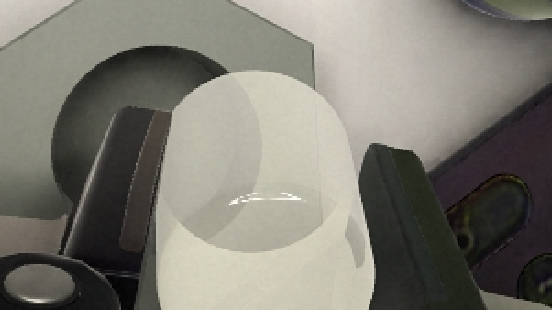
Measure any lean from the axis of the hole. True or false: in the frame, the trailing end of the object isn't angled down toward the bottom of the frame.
False
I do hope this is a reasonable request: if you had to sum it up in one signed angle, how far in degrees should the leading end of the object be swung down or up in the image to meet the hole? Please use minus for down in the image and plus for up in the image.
-12.4°
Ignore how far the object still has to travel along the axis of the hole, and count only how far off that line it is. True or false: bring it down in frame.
False
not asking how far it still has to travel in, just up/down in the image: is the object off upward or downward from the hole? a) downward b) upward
a
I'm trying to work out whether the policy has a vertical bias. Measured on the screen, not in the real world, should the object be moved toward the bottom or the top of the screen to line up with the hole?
Top
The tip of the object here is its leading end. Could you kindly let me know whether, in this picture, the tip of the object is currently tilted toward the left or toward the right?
The tip is tilted toward the right.
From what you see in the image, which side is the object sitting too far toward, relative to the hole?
The right
